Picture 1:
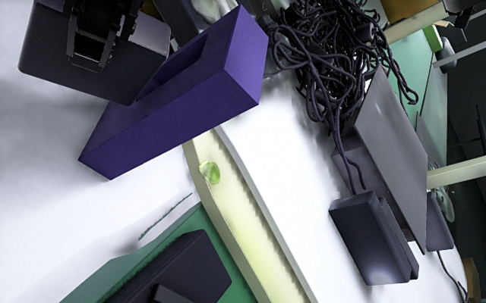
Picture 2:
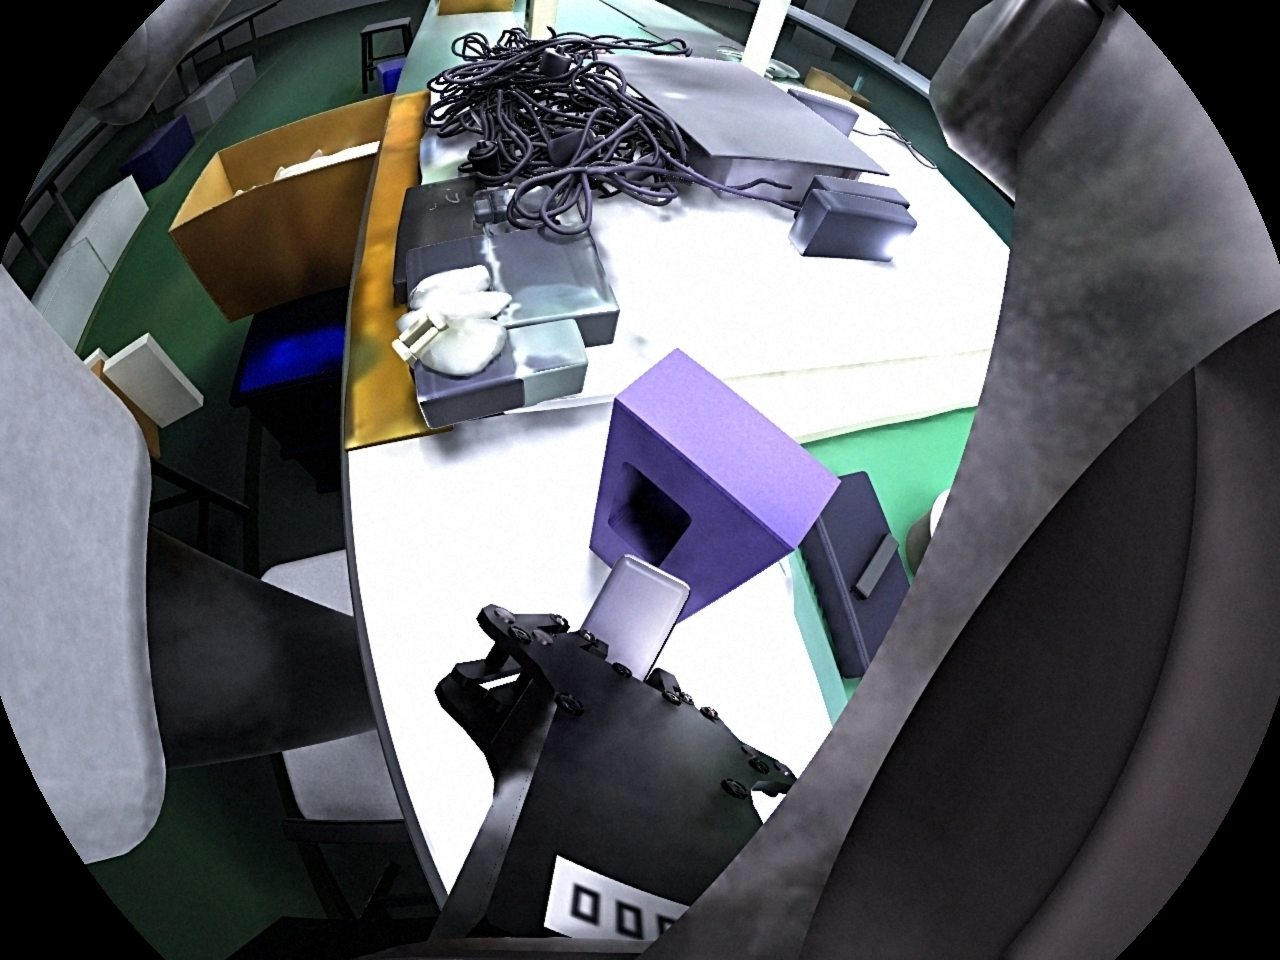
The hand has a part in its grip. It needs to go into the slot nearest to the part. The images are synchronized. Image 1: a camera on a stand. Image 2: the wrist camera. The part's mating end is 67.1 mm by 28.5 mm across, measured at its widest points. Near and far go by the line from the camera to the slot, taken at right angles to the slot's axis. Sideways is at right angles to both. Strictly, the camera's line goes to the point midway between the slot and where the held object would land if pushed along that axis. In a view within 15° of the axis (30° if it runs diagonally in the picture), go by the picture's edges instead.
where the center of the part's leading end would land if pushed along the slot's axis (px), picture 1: [165, 82]
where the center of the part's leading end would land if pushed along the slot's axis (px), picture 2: [672, 547]

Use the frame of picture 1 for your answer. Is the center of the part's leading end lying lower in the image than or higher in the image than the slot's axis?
lower
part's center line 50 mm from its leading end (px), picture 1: [72, 39]

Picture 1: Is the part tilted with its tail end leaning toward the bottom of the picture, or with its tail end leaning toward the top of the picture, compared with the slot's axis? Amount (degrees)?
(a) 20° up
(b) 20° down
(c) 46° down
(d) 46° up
b

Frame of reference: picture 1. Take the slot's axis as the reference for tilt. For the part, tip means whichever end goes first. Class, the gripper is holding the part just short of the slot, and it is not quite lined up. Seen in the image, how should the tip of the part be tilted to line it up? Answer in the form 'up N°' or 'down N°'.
down 20°

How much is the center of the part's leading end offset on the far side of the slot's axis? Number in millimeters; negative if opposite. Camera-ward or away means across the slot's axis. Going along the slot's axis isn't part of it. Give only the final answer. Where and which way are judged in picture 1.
-13.0

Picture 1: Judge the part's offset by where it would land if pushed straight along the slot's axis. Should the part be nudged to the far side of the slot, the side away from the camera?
Yes
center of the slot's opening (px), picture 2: [642, 522]

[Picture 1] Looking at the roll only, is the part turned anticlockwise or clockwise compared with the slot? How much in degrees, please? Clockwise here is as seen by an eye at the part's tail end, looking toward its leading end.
clockwise, 3°
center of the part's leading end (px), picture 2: [651, 570]
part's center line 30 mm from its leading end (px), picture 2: [617, 635]
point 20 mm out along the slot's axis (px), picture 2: [610, 555]
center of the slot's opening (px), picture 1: [170, 69]
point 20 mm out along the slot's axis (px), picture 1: [149, 49]
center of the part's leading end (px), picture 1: [150, 70]
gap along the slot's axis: 13.5 mm
